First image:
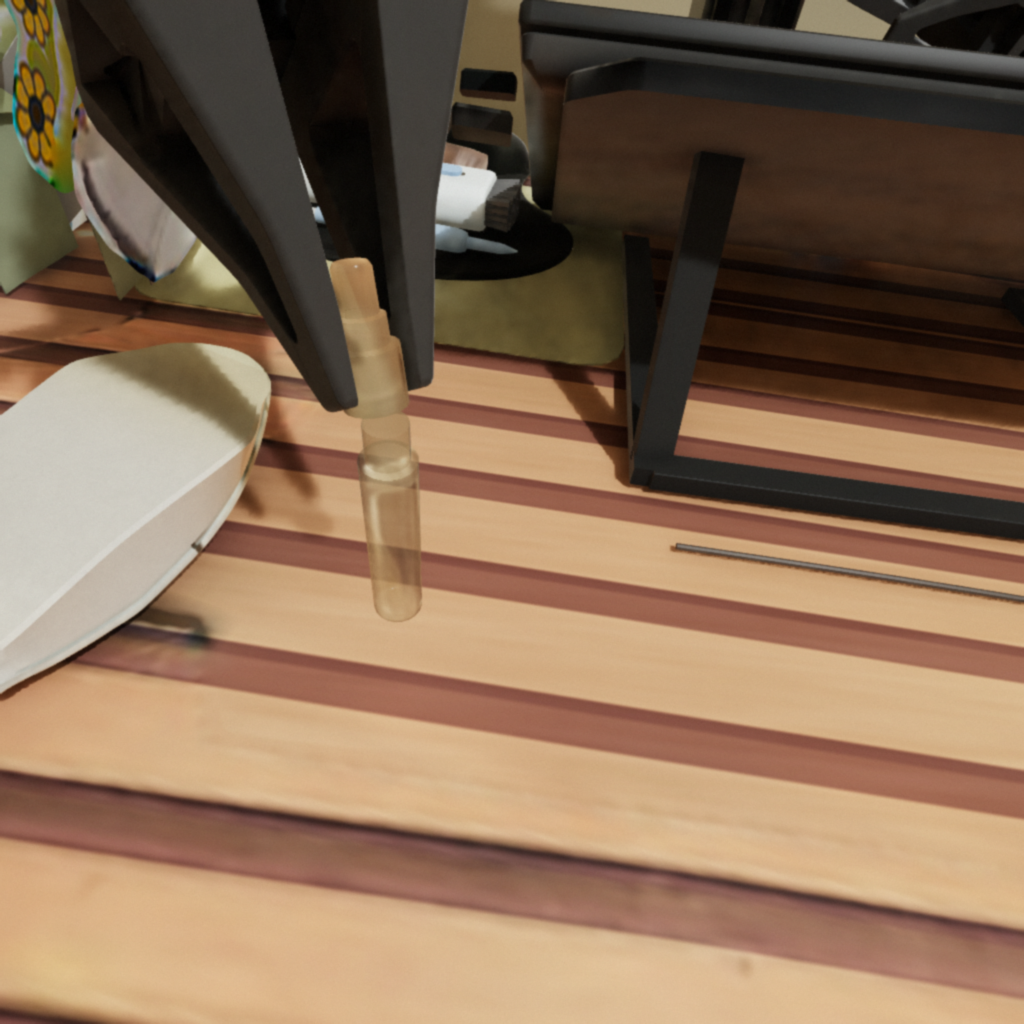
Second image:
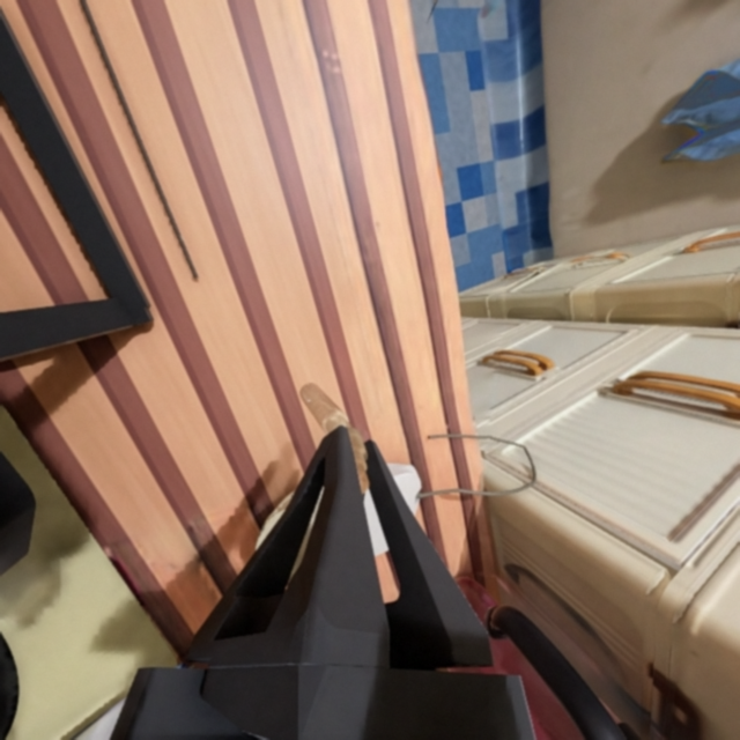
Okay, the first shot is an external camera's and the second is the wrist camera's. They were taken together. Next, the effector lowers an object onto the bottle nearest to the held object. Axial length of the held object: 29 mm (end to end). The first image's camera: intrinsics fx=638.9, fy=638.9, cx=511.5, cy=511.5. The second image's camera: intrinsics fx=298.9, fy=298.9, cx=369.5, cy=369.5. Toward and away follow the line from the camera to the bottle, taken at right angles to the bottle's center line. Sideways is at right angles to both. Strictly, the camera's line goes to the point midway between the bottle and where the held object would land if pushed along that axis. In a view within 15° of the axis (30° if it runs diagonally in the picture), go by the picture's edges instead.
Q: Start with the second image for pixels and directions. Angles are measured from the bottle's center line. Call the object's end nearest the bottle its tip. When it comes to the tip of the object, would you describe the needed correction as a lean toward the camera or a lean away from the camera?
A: Away
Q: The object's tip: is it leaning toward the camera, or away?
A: toward
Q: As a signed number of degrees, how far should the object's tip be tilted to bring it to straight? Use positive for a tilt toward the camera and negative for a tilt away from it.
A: -6°
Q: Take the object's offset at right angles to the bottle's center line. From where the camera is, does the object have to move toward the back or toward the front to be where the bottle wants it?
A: front
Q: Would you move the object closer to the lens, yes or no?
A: Yes
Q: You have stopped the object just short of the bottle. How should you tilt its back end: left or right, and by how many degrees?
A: Right, 15°
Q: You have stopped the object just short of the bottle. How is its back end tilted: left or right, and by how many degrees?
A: Left, 15°
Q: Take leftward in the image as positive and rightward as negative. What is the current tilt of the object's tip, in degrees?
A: -15°
